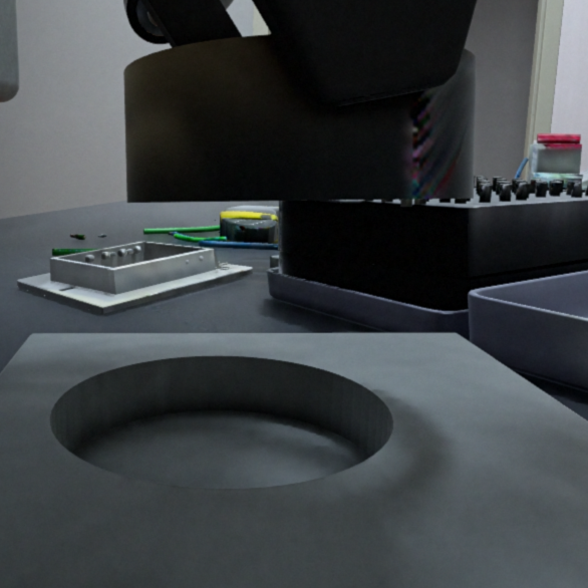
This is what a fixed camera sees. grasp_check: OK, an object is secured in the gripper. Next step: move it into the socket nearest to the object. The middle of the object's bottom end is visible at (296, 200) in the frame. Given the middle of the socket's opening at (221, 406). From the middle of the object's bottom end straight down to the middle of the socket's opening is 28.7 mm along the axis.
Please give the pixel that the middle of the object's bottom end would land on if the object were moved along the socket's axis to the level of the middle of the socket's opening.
(289, 403)

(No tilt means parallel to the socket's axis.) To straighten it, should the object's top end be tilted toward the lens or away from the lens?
Toward the lens, 4 degrees.

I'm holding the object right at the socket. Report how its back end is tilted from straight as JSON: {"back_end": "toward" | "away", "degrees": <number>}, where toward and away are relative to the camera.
{"back_end": "away", "degrees": 4}

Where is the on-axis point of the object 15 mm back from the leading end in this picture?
(296, 85)

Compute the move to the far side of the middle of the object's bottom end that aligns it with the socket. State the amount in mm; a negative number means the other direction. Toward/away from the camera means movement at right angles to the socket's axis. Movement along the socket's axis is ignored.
-1.9

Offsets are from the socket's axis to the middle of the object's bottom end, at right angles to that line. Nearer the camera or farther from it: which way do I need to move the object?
Nearer the camera.

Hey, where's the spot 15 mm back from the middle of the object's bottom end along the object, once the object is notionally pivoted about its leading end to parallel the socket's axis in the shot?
(300, 84)

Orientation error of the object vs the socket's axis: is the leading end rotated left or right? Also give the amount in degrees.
right, 2°

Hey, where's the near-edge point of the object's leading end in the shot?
(307, 200)

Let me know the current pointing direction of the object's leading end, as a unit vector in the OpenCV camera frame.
[0.01, 0.99, 0.11]
